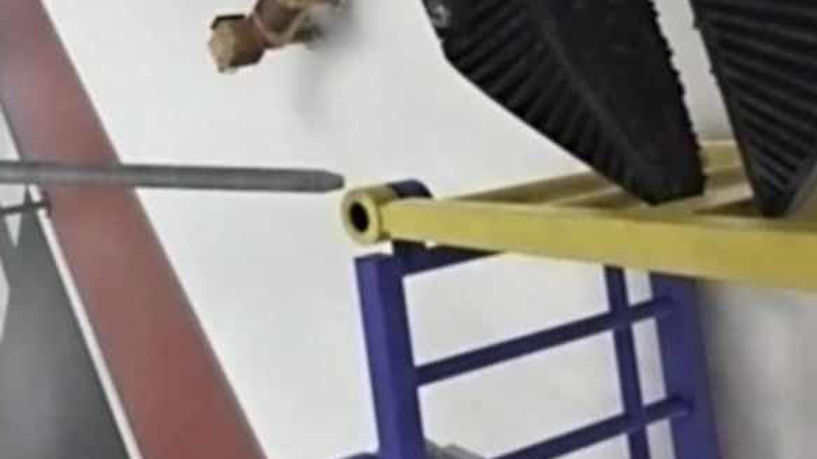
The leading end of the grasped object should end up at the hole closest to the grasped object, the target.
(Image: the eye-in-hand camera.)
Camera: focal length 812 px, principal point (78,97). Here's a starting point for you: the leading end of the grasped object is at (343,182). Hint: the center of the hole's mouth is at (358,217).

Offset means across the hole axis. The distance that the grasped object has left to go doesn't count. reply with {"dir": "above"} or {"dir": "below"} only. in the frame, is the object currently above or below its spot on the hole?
{"dir": "above"}

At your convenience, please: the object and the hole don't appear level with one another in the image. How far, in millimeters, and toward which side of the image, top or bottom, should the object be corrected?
Toward the bottom, 8.9 mm

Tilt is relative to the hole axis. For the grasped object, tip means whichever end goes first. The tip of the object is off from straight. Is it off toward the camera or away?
toward

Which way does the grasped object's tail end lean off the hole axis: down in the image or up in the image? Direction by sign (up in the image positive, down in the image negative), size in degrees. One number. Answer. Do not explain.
13

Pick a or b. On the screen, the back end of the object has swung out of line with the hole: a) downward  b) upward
b

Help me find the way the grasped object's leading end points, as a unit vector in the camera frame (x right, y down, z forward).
[1.00, 0.03, -0.04]

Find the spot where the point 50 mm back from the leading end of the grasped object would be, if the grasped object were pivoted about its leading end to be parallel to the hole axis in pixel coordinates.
(154,216)

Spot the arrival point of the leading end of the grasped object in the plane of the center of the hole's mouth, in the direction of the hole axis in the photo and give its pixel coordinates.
(353,180)
